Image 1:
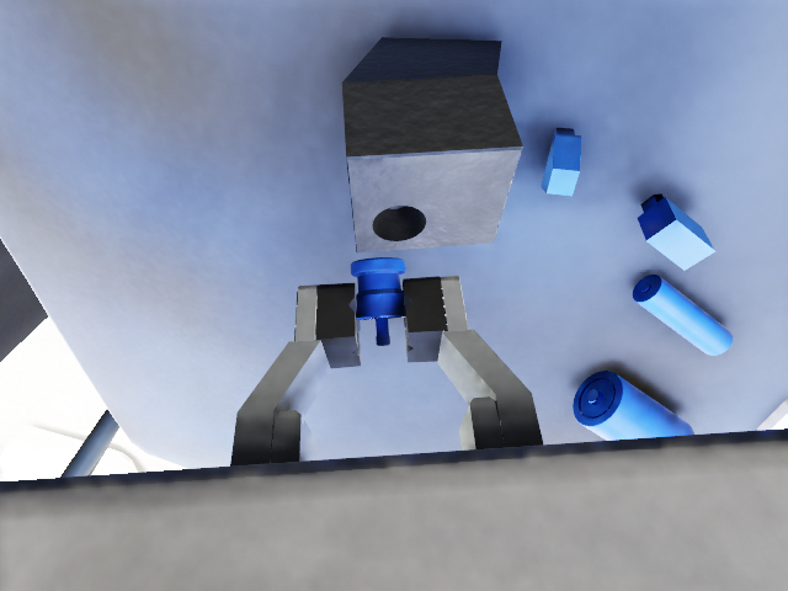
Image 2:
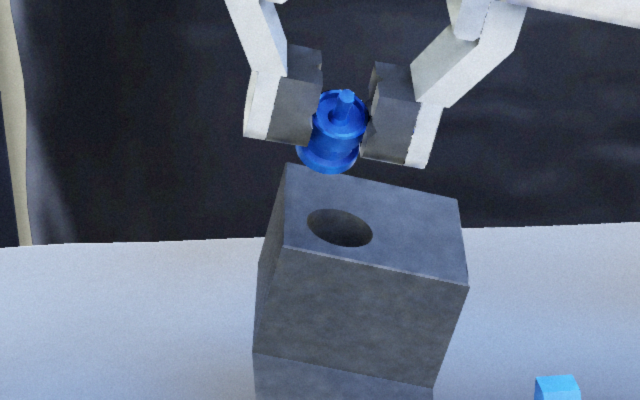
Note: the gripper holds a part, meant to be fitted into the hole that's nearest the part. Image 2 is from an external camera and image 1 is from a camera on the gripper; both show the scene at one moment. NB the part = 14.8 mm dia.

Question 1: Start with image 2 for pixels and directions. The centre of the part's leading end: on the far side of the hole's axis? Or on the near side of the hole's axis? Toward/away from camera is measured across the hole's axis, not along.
far side

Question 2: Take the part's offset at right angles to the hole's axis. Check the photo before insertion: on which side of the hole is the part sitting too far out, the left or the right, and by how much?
The left, 8.3 mm

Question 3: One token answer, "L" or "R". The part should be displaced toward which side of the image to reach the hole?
R

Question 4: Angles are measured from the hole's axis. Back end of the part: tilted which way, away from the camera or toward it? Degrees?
Toward the camera, 27°

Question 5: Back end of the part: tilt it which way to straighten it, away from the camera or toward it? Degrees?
Away from the camera, 27°

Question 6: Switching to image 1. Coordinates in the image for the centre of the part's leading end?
(377, 261)

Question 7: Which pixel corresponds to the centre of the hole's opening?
(399, 224)

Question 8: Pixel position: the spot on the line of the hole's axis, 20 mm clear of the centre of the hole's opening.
(406, 280)

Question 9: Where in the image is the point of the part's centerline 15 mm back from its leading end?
(381, 317)

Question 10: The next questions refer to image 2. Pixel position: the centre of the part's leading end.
(326, 149)

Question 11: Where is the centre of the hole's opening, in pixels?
(339, 227)

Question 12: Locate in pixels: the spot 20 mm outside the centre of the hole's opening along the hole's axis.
(361, 156)

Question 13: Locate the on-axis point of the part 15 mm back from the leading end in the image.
(339, 113)

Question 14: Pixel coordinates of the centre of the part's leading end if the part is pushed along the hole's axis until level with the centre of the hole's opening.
(308, 209)

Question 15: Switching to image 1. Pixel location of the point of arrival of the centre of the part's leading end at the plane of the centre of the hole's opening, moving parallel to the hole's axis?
(373, 214)

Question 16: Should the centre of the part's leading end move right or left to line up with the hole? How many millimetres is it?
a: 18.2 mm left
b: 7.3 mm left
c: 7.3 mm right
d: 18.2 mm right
c

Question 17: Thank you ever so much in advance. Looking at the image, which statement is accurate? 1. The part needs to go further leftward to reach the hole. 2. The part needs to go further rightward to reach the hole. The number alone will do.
2
